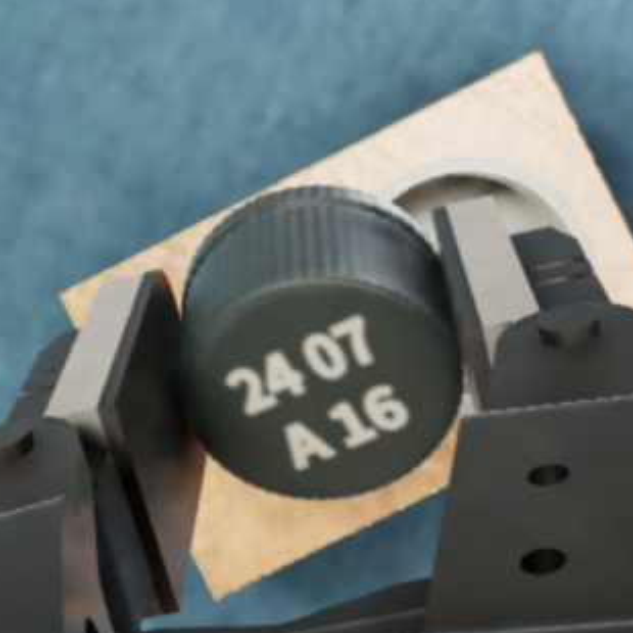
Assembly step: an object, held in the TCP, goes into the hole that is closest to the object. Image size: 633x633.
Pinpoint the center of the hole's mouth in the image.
[467, 287]

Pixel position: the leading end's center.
[316, 302]

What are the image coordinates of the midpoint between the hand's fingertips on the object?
[316, 340]

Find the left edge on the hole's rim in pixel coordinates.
[352, 287]

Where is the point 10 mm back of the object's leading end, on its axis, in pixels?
[319, 351]

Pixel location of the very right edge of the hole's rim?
[584, 287]

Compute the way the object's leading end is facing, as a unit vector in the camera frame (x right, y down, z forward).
[0.00, -0.53, 0.85]

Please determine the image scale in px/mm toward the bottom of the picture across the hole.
7.0

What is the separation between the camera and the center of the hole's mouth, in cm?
20.6 cm

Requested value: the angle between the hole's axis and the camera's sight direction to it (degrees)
7

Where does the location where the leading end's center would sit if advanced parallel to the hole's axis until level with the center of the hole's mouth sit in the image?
[315, 289]

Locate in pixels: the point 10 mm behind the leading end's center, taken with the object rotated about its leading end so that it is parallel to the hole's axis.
[316, 307]

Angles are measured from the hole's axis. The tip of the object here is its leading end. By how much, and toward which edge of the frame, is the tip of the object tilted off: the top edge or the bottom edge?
29° toward the top edge

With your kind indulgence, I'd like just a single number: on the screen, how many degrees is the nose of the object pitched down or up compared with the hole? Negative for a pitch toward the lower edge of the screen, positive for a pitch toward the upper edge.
+29°
